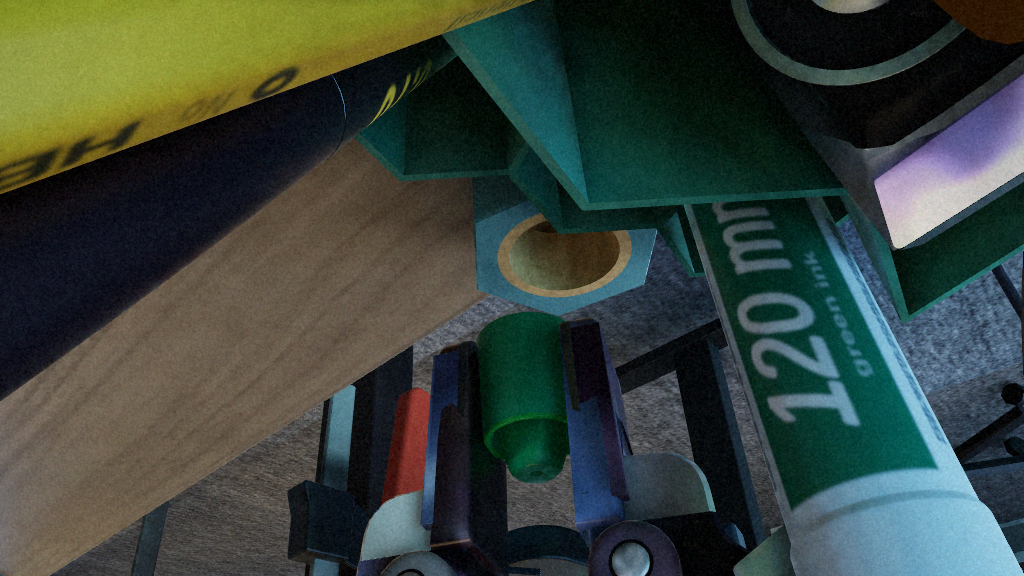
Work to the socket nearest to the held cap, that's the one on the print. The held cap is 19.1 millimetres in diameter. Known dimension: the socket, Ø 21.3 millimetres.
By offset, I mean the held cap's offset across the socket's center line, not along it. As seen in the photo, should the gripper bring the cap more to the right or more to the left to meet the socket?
It should bring it more to the right.
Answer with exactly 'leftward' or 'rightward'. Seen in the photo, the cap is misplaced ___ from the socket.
leftward
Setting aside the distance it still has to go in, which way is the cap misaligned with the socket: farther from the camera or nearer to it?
Farther
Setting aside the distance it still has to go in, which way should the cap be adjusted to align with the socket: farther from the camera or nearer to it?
Nearer
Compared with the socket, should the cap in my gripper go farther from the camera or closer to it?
It should go closer to the camera.
